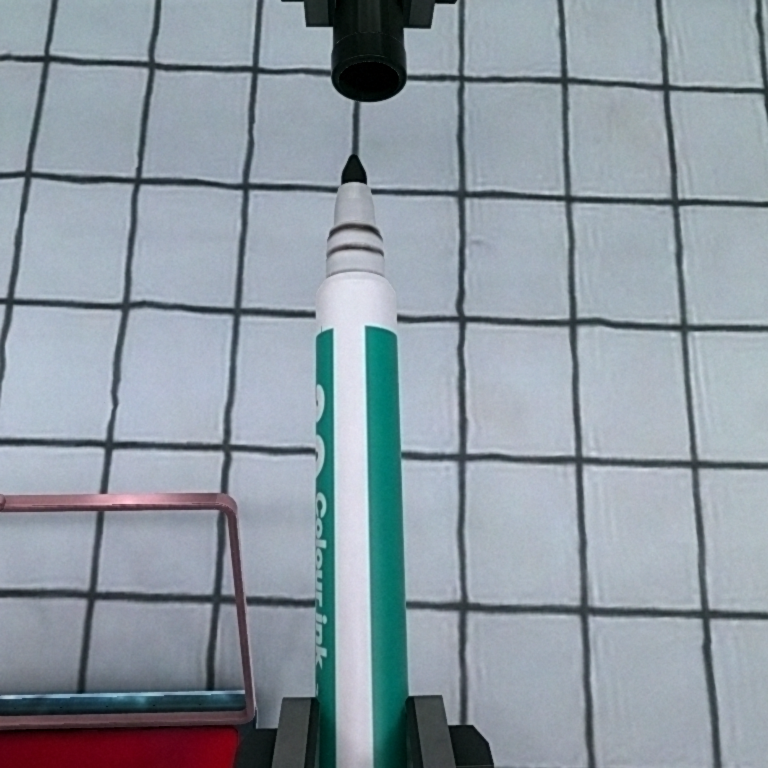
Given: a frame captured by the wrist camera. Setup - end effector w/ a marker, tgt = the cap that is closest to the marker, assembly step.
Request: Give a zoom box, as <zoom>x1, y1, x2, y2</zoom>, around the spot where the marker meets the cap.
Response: <zoom>210, 10, 480, 280</zoom>
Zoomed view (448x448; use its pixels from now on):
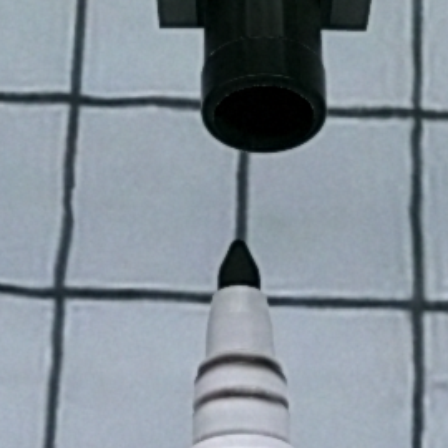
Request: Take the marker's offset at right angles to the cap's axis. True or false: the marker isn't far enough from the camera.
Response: False
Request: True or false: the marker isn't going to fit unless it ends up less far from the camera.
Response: True
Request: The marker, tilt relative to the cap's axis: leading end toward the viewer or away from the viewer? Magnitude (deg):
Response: 1° toward
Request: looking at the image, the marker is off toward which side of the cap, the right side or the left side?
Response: the left side
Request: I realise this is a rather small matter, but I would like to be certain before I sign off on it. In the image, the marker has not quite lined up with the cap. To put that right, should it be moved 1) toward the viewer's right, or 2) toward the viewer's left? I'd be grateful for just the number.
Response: 1
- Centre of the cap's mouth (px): (264, 118)
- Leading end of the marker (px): (238, 241)
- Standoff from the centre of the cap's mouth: 15.7 mm
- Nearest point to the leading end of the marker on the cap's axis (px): (265, 225)
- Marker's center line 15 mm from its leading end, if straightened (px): (239, 348)
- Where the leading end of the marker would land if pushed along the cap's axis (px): (237, 135)
